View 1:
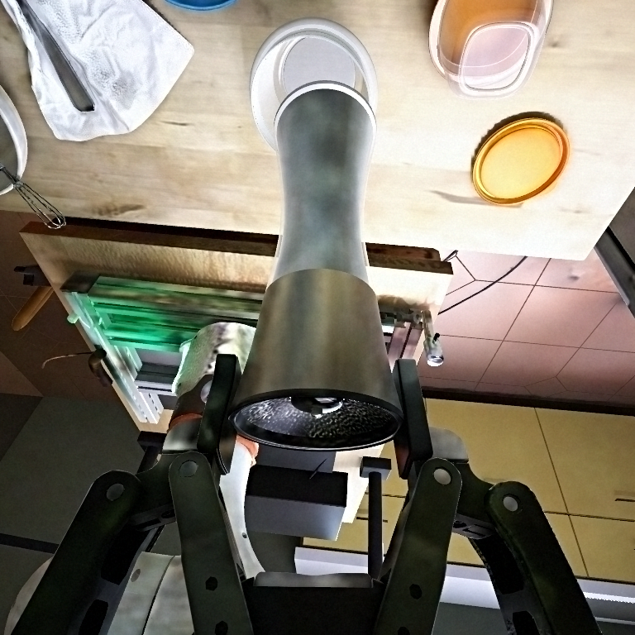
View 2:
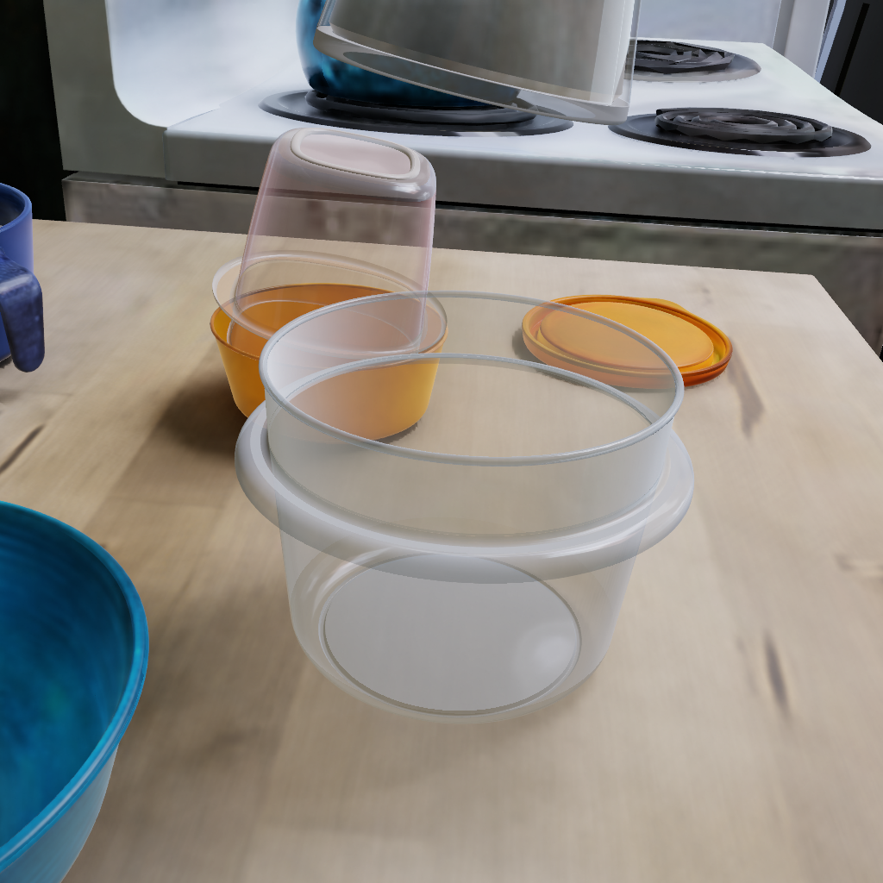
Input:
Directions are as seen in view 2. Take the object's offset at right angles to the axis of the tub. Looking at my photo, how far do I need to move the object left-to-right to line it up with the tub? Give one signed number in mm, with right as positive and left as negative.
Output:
+3.9 mm
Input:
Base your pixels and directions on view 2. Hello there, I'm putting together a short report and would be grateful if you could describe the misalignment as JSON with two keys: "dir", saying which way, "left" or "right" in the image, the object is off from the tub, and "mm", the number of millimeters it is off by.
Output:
{"dir": "left", "mm": 3.9}
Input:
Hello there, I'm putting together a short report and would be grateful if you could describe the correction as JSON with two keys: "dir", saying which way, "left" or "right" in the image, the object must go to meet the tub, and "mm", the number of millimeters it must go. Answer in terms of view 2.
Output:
{"dir": "right", "mm": 3.9}
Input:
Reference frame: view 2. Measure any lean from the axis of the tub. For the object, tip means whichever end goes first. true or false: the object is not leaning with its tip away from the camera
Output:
true
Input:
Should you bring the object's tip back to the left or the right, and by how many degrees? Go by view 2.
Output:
The right, 10°
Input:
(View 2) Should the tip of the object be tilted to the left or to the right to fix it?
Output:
The tip should be tilted to the right.
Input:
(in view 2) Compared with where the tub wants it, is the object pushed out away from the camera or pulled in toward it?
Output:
Pushed out
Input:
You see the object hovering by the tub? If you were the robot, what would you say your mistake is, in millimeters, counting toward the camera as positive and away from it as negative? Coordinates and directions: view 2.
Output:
-15.1 mm
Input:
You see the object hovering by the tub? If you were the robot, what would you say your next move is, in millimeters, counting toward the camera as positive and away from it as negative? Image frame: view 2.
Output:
+15.1 mm
